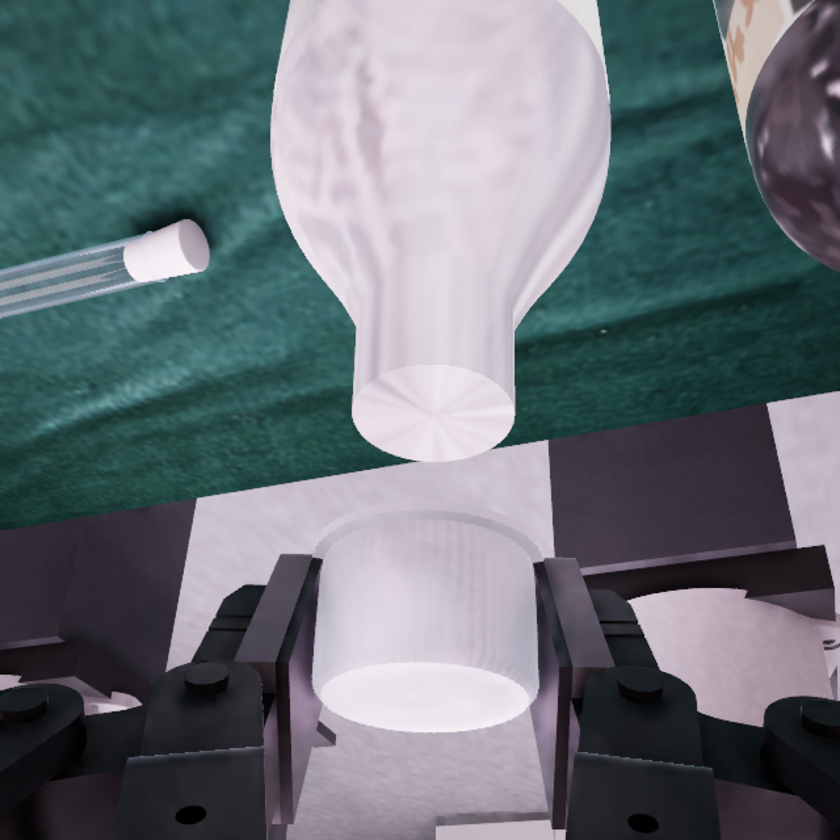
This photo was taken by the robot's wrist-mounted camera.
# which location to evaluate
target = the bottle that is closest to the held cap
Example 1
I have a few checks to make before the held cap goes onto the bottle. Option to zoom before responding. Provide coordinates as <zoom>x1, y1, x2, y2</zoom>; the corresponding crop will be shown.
<zoom>240, 320, 740, 820</zoom>
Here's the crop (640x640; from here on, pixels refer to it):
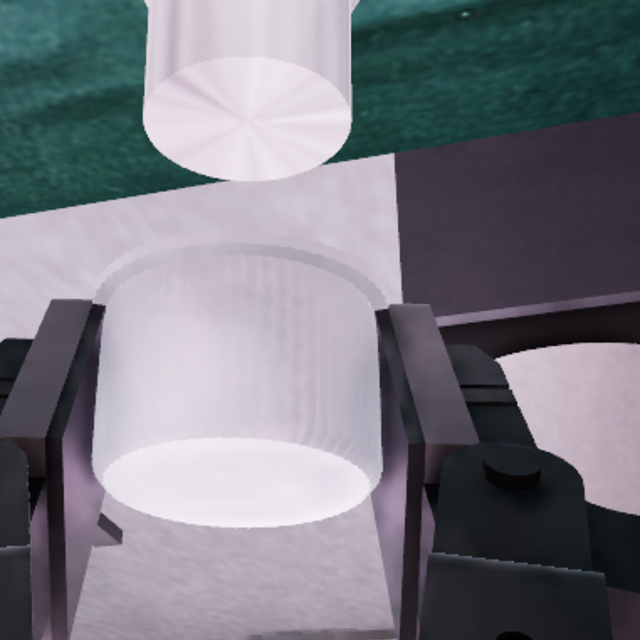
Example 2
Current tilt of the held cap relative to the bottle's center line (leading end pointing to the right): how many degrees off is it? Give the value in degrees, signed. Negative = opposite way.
0
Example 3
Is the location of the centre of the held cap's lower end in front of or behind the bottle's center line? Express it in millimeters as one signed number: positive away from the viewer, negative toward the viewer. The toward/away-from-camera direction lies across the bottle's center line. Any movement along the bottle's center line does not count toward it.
5
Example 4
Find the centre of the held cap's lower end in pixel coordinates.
(240, 303)
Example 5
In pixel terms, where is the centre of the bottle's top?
(247, 123)
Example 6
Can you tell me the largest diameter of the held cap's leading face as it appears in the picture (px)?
294
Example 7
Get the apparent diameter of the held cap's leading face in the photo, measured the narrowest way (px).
133
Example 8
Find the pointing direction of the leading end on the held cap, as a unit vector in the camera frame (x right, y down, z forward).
[0.03, -0.83, 0.56]
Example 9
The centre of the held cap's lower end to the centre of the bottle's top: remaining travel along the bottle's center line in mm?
23 mm
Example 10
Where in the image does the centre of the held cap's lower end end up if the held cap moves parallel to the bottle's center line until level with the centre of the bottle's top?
(244, 145)
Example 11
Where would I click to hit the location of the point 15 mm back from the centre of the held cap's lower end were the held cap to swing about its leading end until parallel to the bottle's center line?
(237, 423)
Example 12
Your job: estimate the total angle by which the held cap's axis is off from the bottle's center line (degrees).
1
